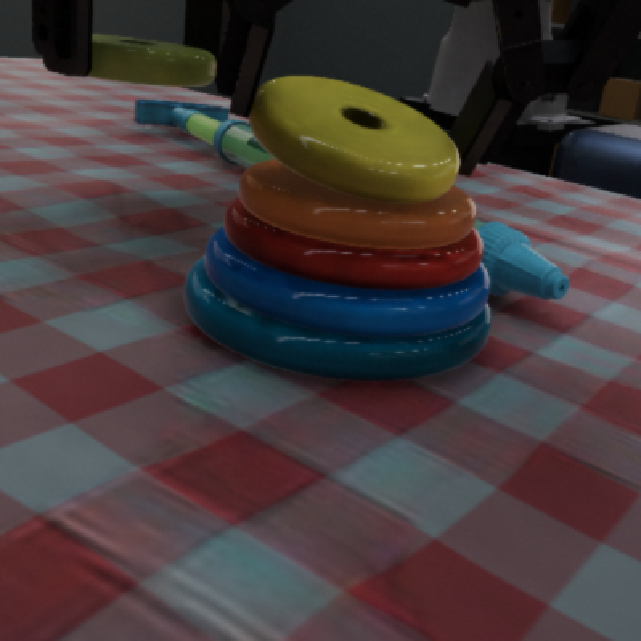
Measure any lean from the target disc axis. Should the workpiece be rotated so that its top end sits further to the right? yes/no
no

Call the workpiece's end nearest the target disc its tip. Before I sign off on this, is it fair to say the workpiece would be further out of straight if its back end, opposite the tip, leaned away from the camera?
No

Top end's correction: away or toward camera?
away

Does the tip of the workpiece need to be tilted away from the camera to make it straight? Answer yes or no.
no

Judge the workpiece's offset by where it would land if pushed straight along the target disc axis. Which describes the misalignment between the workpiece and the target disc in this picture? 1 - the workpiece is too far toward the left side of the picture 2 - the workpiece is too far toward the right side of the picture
1
